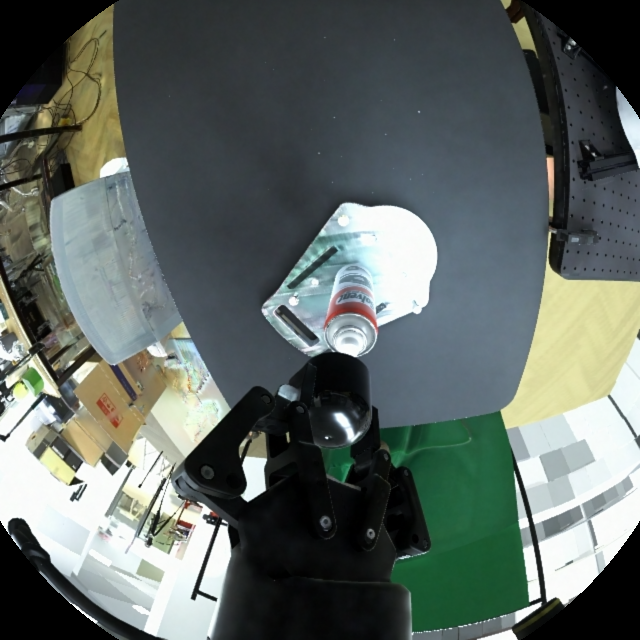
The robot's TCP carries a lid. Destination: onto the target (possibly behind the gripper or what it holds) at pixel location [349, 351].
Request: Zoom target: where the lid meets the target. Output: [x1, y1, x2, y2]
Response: [250, 300, 400, 450]
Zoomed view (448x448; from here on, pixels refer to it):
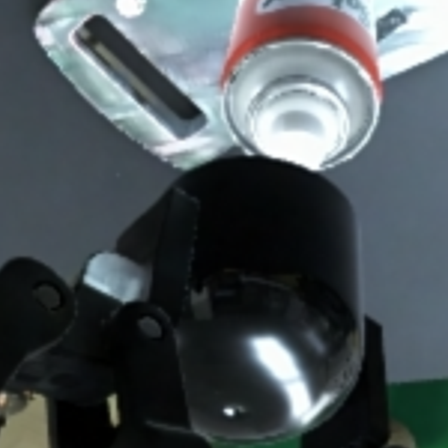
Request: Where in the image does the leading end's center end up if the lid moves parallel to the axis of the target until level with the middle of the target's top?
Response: (268, 144)
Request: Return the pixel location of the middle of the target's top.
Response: (296, 153)
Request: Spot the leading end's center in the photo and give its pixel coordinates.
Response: (255, 239)
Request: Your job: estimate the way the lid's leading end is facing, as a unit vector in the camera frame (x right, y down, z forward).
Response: [0.12, -0.48, 0.87]
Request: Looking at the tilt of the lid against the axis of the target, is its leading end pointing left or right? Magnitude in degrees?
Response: left, 0.9 deg
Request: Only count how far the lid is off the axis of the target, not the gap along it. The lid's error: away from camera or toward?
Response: Toward the camera.
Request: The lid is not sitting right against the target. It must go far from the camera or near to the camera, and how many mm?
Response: Far from the camera, by 2 mm.
